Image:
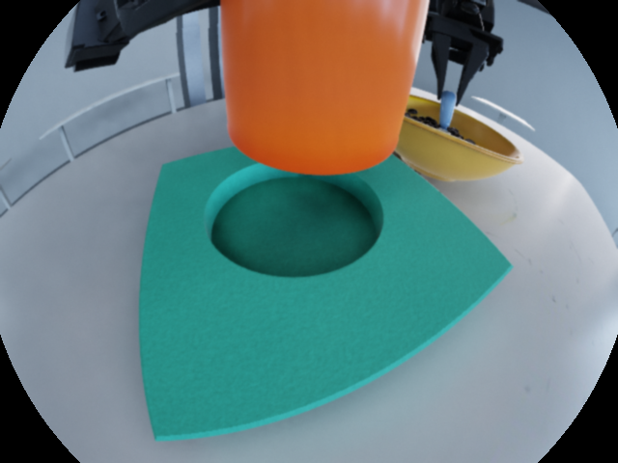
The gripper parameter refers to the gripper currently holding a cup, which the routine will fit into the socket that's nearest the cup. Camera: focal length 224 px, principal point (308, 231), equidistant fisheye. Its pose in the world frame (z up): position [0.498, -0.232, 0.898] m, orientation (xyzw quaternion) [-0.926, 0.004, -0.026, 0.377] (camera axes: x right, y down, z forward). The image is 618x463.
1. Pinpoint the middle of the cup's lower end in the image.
(314, 116)
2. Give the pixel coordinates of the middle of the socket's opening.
(293, 199)
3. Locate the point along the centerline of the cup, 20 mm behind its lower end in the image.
(317, 71)
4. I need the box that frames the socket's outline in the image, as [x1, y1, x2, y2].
[204, 158, 383, 276]
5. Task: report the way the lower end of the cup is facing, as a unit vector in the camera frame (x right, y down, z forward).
[-0.05, 0.49, 0.87]
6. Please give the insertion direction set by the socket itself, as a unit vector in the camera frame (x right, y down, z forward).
[-0.05, 0.70, 0.71]
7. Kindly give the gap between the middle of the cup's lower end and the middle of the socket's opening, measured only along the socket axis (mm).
26.9
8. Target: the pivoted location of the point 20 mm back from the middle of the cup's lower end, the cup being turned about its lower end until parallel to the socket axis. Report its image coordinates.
(317, 69)
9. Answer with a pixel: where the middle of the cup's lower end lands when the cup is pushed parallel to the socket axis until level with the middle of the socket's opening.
(310, 171)
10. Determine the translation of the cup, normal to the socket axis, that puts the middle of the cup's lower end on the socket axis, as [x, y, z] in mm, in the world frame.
[-7.4, -22.3, 0.0]
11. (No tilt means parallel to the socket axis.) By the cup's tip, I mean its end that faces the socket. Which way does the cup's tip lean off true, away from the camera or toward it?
Away
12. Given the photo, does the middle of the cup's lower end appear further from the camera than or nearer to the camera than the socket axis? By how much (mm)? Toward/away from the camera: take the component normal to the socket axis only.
22.5 mm further
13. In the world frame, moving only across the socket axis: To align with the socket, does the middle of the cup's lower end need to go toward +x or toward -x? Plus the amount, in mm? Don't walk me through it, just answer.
7.4 mm -x
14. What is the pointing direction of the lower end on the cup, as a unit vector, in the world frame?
[0.00, 0.26, -0.96]
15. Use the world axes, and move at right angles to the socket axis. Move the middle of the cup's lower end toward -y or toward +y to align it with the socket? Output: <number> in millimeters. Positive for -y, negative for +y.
+22.3
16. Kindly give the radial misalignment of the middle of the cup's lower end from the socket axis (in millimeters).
23.5
